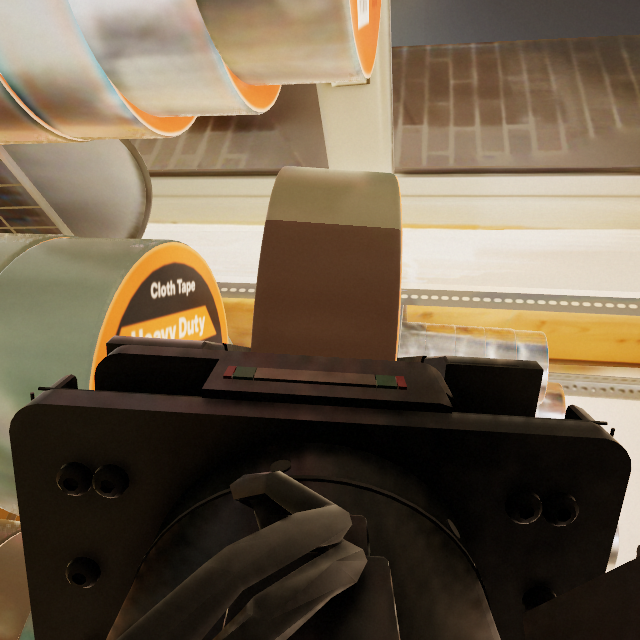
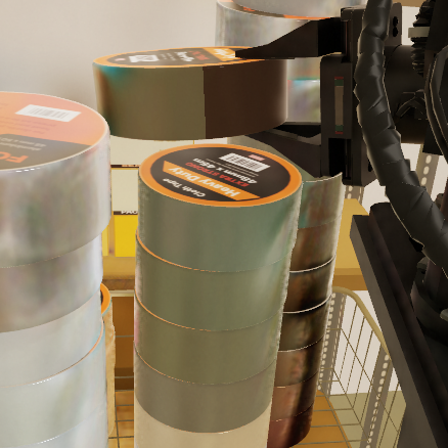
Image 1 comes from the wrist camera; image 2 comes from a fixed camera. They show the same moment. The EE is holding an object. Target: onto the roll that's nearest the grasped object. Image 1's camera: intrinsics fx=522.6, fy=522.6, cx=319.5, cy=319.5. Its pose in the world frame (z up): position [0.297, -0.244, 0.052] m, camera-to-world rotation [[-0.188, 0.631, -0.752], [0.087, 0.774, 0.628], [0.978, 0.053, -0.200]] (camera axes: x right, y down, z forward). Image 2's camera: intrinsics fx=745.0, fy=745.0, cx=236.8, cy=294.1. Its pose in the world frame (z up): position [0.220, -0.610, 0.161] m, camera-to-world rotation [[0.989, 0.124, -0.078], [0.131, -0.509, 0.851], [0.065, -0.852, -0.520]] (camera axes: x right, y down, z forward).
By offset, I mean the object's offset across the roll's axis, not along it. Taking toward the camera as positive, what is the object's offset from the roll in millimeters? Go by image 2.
17 mm
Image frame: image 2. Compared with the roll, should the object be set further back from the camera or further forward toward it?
Further back
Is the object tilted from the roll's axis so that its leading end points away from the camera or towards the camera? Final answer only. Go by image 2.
Towards
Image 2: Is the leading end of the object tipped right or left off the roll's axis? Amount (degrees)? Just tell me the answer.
6° right
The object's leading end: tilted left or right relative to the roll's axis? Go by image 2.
Right
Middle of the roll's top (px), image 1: (177, 382)
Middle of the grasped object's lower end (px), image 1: (275, 326)
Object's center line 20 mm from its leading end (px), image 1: (322, 329)
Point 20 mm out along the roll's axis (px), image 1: (219, 386)
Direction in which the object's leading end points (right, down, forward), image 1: [-1.00, -0.07, 0.03]
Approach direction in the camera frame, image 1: [-0.98, -0.05, 0.20]
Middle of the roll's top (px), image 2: (220, 172)
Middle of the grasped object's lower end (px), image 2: (193, 121)
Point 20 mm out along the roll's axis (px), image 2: (222, 146)
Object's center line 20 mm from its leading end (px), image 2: (192, 93)
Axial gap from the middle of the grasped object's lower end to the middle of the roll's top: 4.4 cm
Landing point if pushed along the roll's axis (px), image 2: (191, 179)
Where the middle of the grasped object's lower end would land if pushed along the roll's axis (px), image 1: (181, 321)
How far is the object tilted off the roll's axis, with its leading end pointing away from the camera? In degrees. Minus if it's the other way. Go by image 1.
-10
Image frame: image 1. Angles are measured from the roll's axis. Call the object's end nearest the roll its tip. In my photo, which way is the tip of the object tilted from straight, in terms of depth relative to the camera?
Toward the camera
